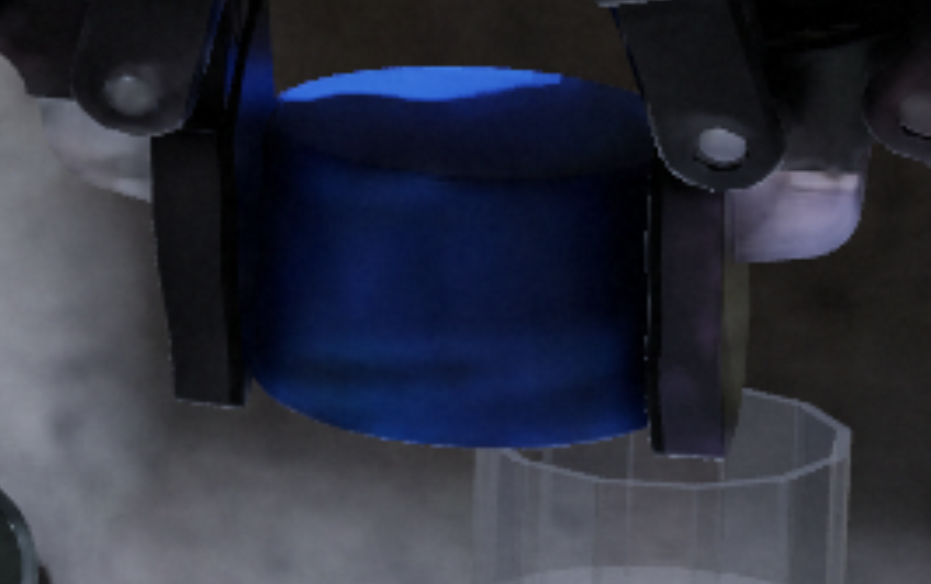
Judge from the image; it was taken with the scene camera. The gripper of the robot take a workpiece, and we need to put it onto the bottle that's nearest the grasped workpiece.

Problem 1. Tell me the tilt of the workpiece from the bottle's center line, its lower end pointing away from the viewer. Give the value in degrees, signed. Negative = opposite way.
1.0
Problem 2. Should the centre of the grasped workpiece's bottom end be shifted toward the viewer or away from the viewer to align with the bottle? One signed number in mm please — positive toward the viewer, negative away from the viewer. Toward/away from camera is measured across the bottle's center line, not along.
-4.5
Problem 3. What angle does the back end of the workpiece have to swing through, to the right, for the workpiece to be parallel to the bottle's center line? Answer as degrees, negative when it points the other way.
-1.0
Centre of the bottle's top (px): [664, 432]
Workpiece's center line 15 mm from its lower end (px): [476, 234]
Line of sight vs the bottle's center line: 73.2°
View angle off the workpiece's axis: 72.6°
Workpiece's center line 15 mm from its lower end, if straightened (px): [473, 233]
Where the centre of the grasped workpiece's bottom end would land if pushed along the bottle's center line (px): [467, 438]
